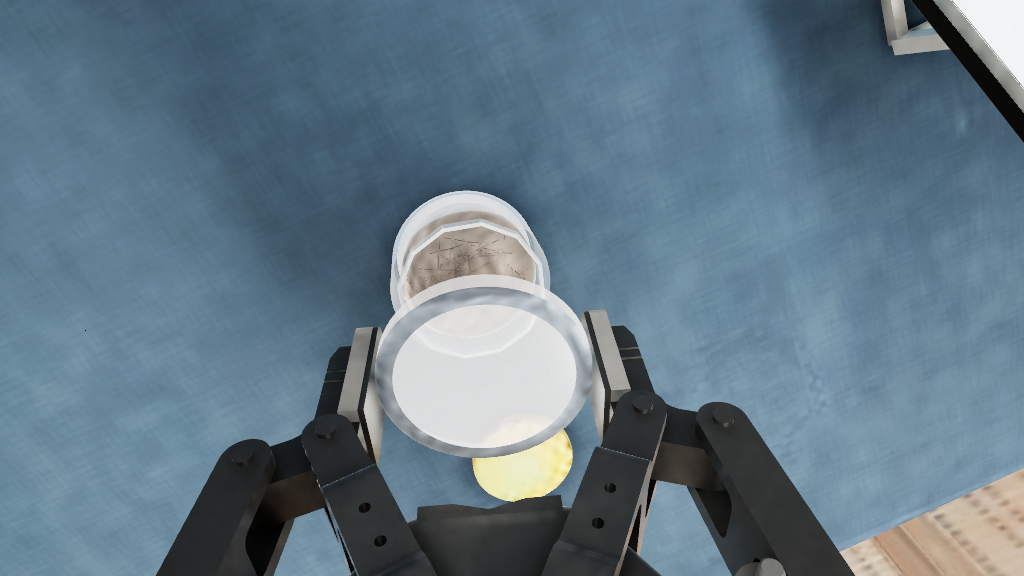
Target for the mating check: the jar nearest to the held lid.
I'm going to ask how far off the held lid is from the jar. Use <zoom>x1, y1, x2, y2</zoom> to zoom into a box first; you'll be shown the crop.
<zoom>300, 190, 680, 570</zoom>
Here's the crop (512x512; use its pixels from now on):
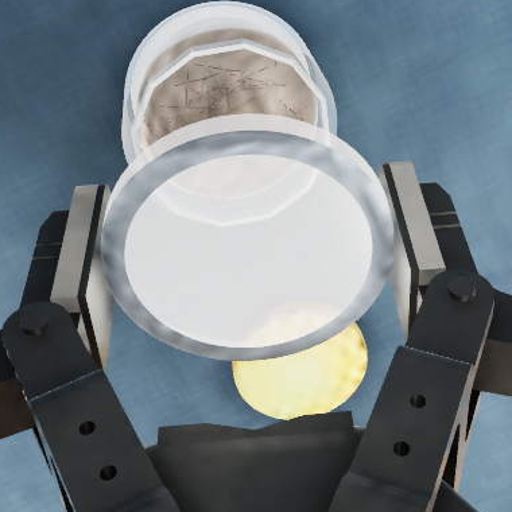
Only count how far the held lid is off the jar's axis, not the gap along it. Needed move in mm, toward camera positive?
-3 mm
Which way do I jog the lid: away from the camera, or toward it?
away
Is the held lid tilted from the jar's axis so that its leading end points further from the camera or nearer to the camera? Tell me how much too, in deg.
Nearer, 6°
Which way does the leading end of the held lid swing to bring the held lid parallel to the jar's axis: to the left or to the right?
Left
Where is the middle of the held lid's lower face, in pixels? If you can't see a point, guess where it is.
(248, 236)
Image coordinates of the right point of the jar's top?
(330, 117)
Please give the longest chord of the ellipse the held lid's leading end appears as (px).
286 px
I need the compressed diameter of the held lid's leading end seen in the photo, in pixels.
226 px
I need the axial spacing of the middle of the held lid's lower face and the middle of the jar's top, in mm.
57 mm
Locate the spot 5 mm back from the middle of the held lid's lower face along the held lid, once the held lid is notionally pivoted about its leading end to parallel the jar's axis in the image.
(251, 249)
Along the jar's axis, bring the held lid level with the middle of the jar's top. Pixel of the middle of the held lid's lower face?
(224, 130)
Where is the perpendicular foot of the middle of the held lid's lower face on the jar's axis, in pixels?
(258, 247)
